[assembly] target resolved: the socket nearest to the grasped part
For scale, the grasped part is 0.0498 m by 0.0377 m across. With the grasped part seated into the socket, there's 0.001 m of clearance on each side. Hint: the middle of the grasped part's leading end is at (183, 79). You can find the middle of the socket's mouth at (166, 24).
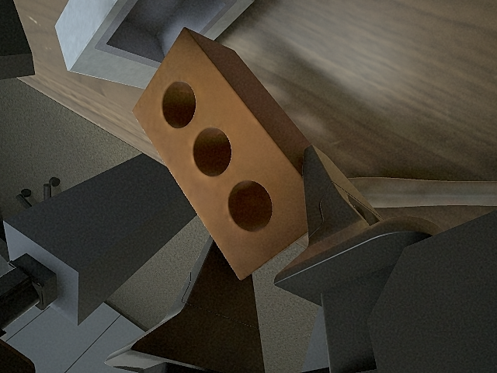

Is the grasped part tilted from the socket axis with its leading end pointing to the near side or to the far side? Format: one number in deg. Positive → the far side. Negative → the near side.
6

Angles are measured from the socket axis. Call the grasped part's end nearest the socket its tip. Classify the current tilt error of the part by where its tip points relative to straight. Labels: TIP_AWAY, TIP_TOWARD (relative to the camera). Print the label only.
TIP_AWAY

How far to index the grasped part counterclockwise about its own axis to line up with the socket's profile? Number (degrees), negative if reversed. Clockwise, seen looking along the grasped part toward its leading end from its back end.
1

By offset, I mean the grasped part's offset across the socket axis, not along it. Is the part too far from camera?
Yes

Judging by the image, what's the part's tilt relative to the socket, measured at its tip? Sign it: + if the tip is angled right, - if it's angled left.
-14°

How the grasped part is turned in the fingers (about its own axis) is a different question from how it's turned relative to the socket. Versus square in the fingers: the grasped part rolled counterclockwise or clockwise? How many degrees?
Clockwise, 5°

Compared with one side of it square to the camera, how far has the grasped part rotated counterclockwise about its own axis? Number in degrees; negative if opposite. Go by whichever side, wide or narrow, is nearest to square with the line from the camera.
27
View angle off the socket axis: 49°
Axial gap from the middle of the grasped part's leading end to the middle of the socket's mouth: 30.0 mm
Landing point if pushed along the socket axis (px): (166, 31)
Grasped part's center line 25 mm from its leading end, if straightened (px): (199, 122)
